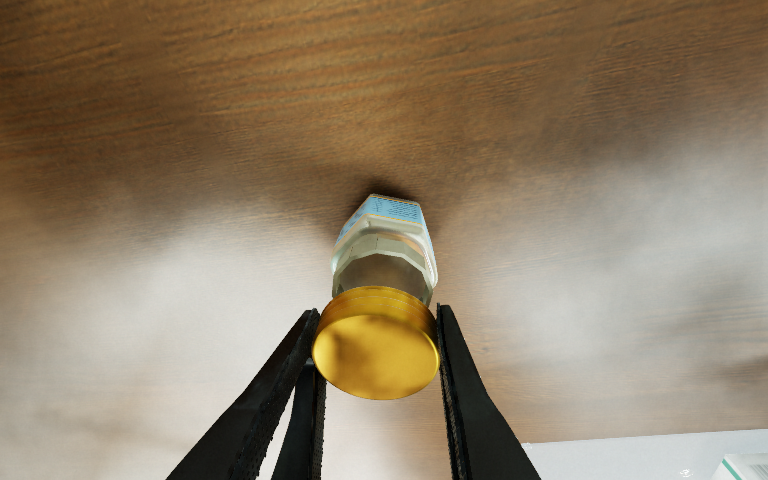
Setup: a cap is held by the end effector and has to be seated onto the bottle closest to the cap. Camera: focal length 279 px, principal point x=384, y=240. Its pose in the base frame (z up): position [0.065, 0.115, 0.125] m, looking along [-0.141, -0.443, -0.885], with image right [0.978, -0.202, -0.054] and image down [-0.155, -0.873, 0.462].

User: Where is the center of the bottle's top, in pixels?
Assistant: x=381, y=293
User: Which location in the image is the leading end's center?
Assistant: x=378, y=333
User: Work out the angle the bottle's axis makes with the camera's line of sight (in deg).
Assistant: 39°
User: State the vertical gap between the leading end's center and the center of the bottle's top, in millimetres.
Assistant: 6.9 mm
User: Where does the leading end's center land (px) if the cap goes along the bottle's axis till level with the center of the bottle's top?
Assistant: x=379, y=319
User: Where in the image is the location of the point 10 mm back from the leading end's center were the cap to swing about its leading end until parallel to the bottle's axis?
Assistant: x=375, y=357
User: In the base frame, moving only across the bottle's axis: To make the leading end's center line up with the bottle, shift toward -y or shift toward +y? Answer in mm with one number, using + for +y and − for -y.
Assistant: +11.2
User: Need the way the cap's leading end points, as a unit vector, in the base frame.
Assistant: [0.02, 0.00, -1.00]
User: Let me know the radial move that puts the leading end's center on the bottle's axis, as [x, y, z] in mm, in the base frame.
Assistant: [3.2, 11.2, 0.0]
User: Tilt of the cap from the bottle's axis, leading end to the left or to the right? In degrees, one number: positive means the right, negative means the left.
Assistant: +1
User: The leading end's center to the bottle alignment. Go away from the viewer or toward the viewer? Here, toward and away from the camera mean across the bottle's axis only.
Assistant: Toward
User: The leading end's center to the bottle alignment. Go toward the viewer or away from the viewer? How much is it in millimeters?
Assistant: Toward, 11.6 mm
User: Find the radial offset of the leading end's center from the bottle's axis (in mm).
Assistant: 11.6 mm
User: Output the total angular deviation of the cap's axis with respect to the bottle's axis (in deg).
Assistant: 1°
